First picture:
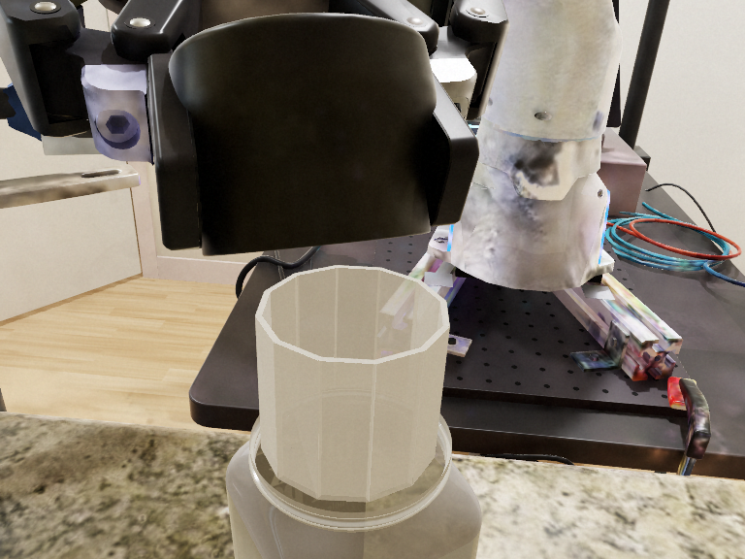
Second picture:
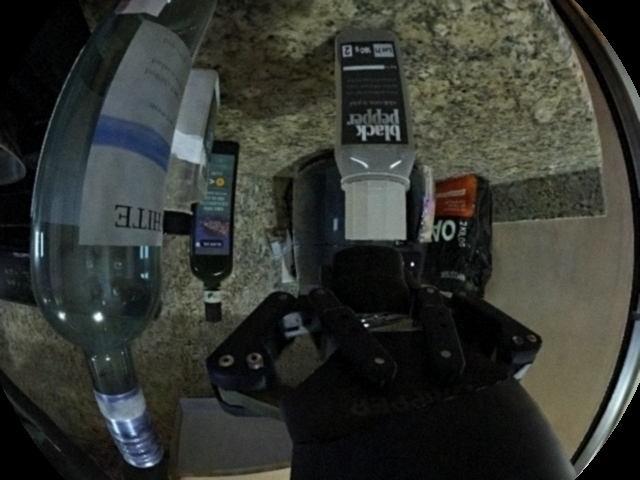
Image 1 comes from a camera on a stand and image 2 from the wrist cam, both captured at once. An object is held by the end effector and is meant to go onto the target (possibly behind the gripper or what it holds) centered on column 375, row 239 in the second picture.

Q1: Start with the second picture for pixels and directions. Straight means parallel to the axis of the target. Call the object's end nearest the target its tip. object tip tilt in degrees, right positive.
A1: -5

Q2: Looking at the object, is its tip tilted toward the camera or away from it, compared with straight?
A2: away

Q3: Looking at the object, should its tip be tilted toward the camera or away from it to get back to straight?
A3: toward

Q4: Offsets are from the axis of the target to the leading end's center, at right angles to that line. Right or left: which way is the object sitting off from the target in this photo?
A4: left

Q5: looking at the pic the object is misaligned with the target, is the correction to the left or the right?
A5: to the right

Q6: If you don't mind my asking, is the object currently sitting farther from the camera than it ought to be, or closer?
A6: closer

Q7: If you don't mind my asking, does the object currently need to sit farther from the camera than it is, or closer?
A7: farther
